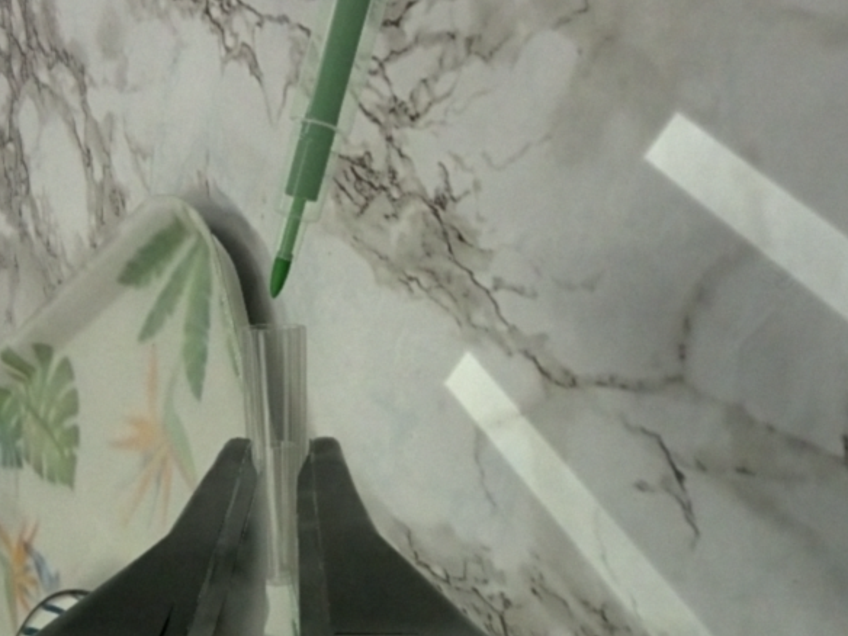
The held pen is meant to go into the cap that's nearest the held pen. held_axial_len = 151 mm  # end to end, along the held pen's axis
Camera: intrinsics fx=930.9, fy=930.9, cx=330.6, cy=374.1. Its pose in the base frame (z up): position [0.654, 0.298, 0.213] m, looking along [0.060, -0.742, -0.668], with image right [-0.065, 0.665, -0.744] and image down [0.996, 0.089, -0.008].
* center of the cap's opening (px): (273, 327)
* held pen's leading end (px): (273, 298)
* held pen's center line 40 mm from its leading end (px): (342, 41)
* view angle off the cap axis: 85°
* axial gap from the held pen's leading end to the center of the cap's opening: 4.6 mm
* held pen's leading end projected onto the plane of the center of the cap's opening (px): (273, 328)
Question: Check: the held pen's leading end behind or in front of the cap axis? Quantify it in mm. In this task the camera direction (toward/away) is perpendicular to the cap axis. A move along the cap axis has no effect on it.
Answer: Can't tell exactly from this view: probably between 9.0 mm in front and 3.0 mm behind. A closer look or another angle would help.
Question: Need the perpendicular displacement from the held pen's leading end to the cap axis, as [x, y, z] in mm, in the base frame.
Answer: [-0.1, -1.5, -1.0]
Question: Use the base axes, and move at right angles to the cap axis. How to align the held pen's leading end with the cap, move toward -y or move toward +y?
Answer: -y
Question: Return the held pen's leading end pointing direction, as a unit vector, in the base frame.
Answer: [0.98, -0.15, 0.13]
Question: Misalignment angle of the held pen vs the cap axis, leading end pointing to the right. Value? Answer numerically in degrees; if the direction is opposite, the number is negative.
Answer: -17
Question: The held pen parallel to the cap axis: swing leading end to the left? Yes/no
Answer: no
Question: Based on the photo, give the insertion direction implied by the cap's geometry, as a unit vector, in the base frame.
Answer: [0.99, 0.00, -0.11]
